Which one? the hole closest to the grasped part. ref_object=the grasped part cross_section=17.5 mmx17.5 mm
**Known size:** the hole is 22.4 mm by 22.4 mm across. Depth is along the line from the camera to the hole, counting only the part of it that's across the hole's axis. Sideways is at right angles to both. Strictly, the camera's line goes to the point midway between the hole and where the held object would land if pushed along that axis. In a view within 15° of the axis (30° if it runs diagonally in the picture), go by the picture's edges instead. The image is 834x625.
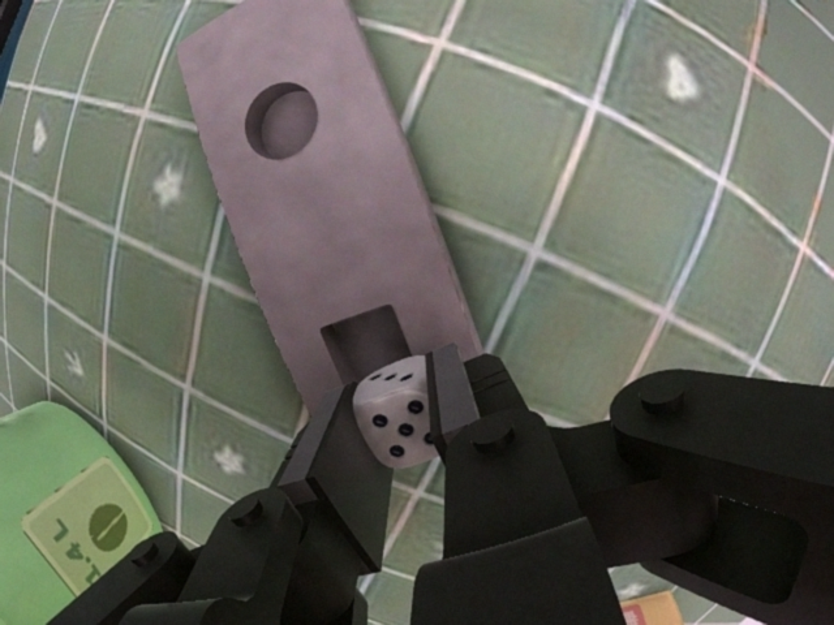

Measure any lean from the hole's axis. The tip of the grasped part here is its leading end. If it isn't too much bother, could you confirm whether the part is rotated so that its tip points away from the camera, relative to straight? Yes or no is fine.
Yes
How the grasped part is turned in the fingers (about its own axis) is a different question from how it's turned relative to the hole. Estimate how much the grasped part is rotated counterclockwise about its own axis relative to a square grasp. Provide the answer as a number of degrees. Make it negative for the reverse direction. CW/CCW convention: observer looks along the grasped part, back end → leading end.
1
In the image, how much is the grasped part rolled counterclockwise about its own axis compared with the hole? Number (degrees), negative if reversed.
4
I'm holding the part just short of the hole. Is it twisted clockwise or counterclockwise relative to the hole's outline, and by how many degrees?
Counterclockwise, 4 degrees.
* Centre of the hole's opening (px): (369, 352)
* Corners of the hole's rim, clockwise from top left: (318, 328), (391, 302), (420, 377), (349, 397)
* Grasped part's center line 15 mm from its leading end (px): (406, 424)
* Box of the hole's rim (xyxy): [318, 302, 420, 397]
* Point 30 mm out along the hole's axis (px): (337, 400)
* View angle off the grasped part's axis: 25 degrees
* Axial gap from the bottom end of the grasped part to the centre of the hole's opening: 19 mm
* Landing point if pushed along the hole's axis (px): (417, 364)
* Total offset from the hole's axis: 14 mm
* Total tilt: 6 degrees
